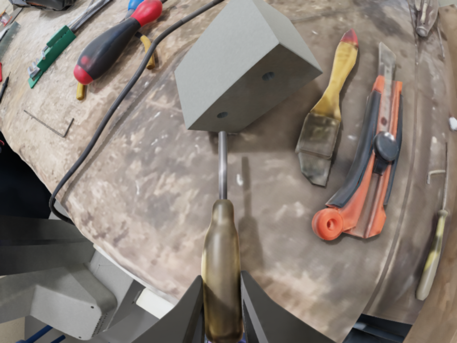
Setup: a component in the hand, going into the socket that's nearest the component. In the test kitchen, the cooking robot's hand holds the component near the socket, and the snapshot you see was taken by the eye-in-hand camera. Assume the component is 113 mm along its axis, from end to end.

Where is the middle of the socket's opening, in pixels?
(222, 115)
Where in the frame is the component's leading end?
(222, 131)
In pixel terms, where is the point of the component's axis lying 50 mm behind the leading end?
(224, 224)
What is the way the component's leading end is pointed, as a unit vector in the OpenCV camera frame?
[-0.03, -0.97, 0.26]
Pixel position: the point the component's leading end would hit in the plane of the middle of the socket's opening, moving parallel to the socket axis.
(219, 120)
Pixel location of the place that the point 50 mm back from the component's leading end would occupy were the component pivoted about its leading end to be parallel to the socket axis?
(248, 220)
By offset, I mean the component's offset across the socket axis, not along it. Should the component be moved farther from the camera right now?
No
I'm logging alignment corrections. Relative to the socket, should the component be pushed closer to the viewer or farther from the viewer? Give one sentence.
It should be pushed closer to the viewer.
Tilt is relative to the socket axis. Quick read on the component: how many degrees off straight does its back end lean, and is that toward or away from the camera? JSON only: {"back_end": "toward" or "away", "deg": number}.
{"back_end": "toward", "deg": 3}
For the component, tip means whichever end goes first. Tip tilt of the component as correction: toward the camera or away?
As correction, the tip should be tilted 3° toward the camera.
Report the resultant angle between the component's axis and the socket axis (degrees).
14°
